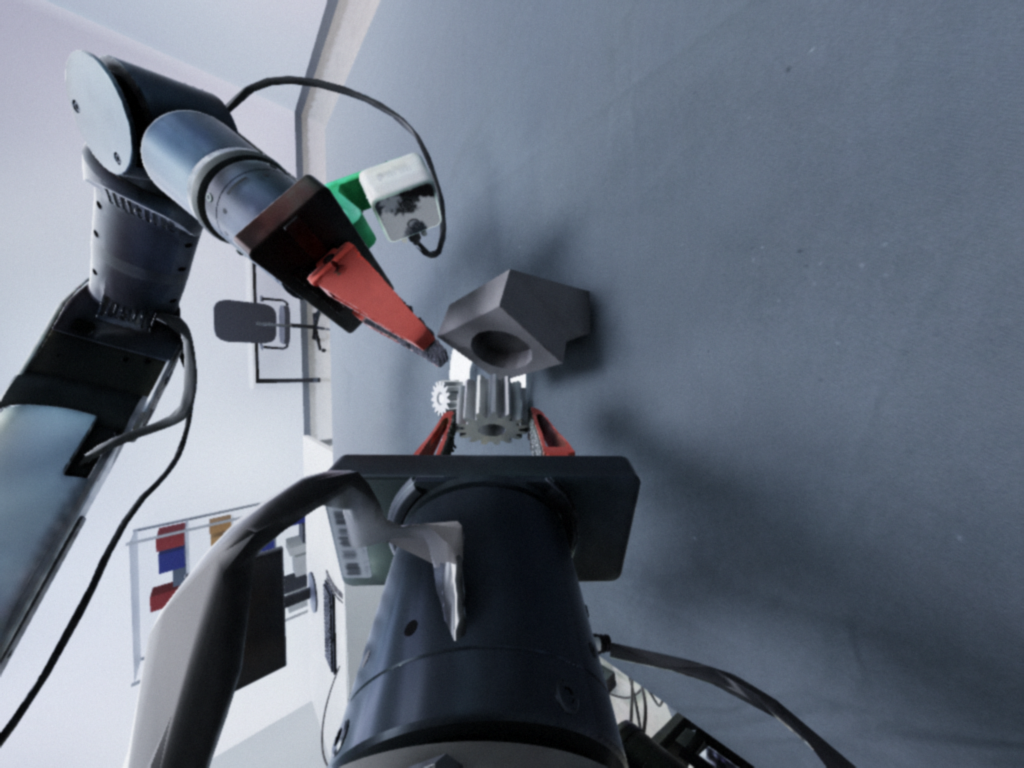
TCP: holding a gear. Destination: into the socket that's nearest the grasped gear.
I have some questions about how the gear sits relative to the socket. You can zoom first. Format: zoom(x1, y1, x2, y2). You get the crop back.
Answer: zoom(420, 270, 600, 450)
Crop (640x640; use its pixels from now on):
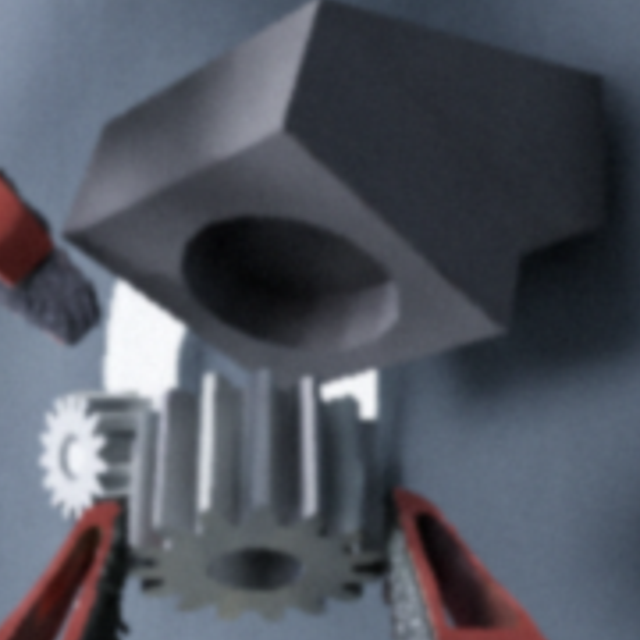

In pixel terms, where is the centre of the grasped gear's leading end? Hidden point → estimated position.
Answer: (257,438)

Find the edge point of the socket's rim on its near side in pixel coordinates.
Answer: (306,221)

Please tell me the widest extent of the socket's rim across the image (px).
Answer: 223

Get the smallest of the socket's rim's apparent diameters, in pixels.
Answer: 125

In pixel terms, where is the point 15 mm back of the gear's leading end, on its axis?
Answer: (256,514)

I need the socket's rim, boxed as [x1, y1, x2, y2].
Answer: [180, 215, 398, 350]

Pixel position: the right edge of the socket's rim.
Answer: (396,317)

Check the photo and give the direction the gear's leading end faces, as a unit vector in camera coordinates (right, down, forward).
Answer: [-0.02, -0.83, 0.55]

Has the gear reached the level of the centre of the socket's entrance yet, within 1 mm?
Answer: no

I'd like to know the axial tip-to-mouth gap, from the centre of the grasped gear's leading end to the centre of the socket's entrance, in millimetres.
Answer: 41

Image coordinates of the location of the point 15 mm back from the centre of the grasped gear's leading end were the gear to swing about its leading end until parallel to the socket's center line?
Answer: (236,515)

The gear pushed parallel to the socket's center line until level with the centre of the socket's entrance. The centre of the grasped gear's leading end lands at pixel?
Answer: (306,251)

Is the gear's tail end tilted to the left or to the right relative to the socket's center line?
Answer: right

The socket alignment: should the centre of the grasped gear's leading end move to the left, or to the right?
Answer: left

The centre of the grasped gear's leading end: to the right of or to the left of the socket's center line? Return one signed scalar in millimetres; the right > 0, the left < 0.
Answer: 1

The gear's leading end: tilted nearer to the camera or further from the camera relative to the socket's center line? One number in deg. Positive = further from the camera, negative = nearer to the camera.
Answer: 6

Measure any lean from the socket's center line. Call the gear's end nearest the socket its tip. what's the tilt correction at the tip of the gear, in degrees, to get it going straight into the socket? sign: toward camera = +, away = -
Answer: +6°

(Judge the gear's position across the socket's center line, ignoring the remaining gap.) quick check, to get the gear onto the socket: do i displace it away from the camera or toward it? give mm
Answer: away from the camera, 14 mm

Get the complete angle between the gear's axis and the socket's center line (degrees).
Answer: 13
